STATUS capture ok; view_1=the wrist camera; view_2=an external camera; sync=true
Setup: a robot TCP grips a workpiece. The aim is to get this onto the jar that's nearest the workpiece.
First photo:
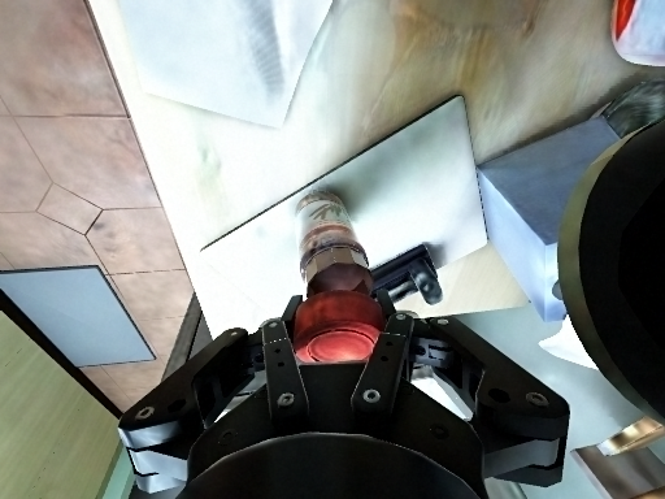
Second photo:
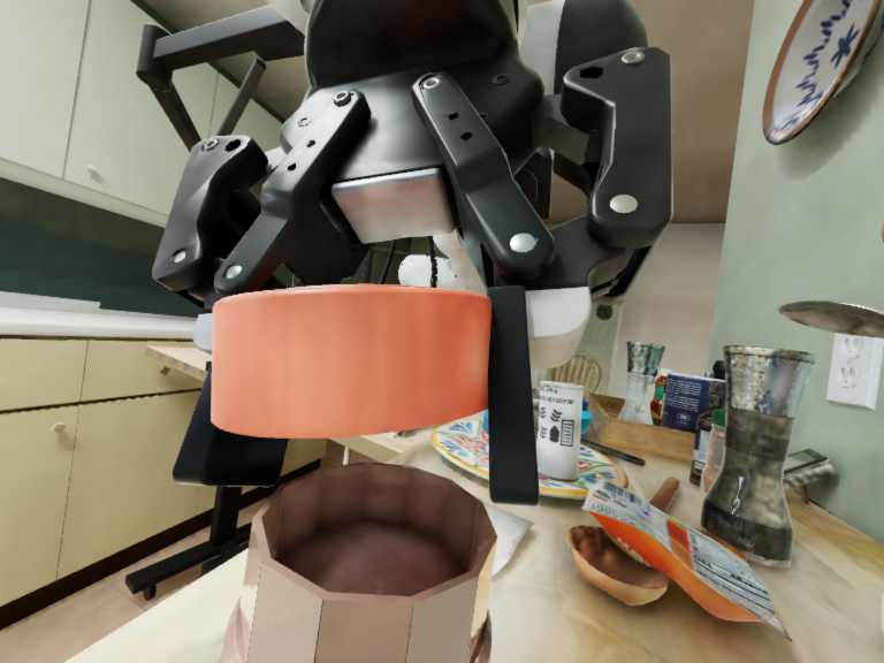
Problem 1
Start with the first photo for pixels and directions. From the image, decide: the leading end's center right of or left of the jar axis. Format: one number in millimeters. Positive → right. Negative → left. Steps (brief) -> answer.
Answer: Leading end at (339, 319), jar at (340, 289)
Gap along the axis ≈ 23.6 mm
Pushed straight on, it lands at (332, 292)
Its miss has a component of 8.4 px left
Scale that way ≈ 1.43 px/mm
Offset = 8.4 / 1.43 = 5.9 mm
Answer: -5.9

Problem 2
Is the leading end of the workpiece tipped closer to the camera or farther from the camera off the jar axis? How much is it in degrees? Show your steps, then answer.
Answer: If it were straight, the workpiece would be seen about 52° from end-on
It's seen about 54° from end-on
Its rear end leans 54 - 52 = 2° farther from the camera, so its leading end points closer to the camera
Answer: 2° closer

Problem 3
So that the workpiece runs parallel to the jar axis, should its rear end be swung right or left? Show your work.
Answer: Leading end at (339, 319)
20 mm back along its center line: (340, 349)
If it were straight, that would be at (346, 347)
The difference has a component of 6.1 px left
At about 1.77 px/mm, that's 6.1 / 1.77 = 3.4 mm
Its rear end leans asin(3.4 / 20) = 10° that way, so its leading end points right
Answer: Right
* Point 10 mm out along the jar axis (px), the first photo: (343, 299)
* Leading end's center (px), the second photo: (369, 396)
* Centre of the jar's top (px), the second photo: (382, 509)
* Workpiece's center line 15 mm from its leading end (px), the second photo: (367, 326)
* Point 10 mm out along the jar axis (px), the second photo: (388, 463)
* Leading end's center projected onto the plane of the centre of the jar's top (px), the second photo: (354, 506)
